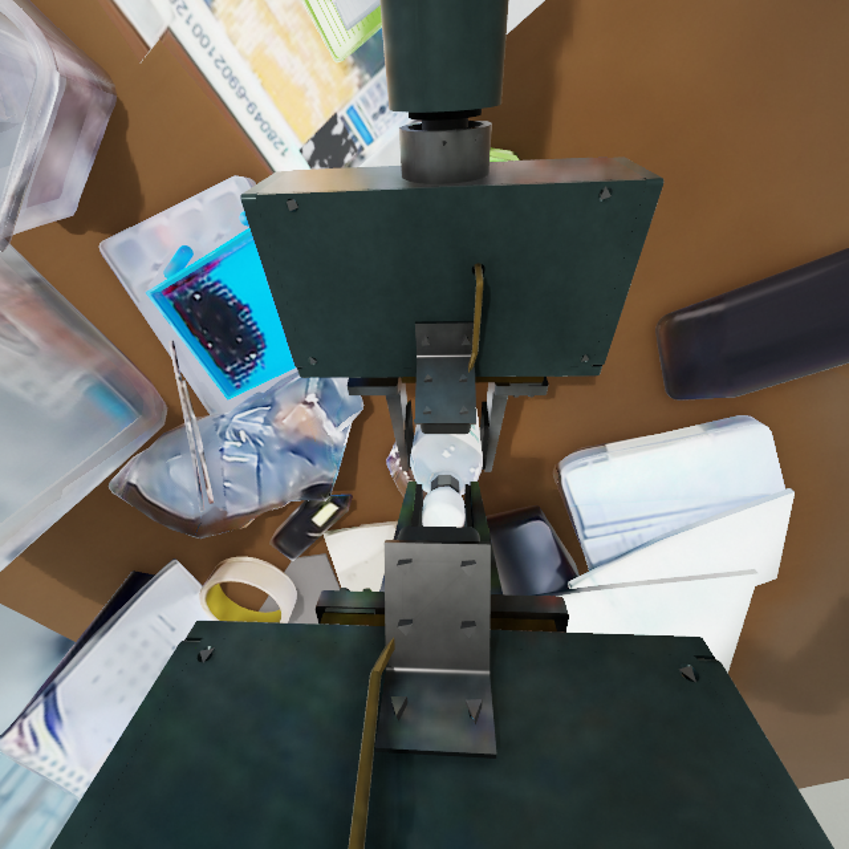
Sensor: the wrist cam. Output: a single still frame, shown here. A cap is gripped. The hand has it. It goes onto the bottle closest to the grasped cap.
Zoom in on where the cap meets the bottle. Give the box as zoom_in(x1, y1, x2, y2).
zoom_in(370, 430, 510, 570)
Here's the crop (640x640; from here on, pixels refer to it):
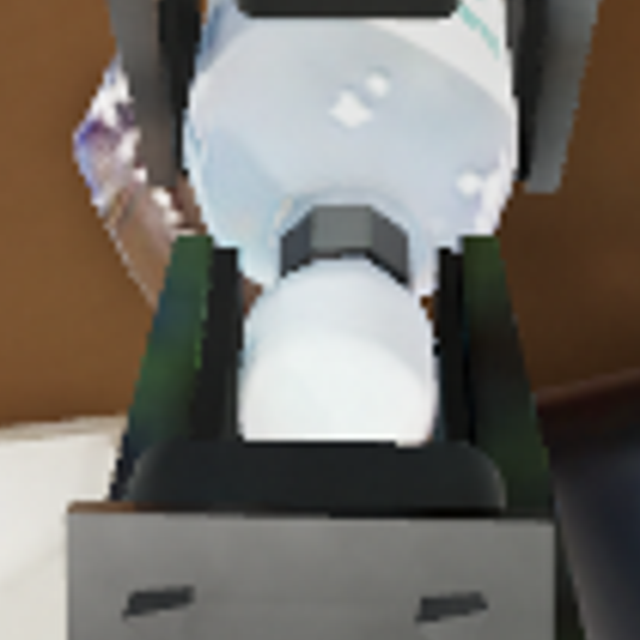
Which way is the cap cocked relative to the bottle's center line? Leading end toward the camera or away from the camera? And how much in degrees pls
Away, 8°
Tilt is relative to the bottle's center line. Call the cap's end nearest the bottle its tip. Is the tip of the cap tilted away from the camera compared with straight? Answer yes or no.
yes
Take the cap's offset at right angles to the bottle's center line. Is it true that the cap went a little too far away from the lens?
No
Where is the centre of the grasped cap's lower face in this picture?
x=337, y=348
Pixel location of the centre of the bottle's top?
x=345, y=303
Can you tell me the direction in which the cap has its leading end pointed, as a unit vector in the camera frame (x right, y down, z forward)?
[0.07, -0.35, 0.94]
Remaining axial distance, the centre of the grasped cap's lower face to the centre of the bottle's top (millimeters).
12 mm
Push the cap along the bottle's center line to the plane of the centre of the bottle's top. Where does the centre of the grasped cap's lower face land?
x=339, y=283
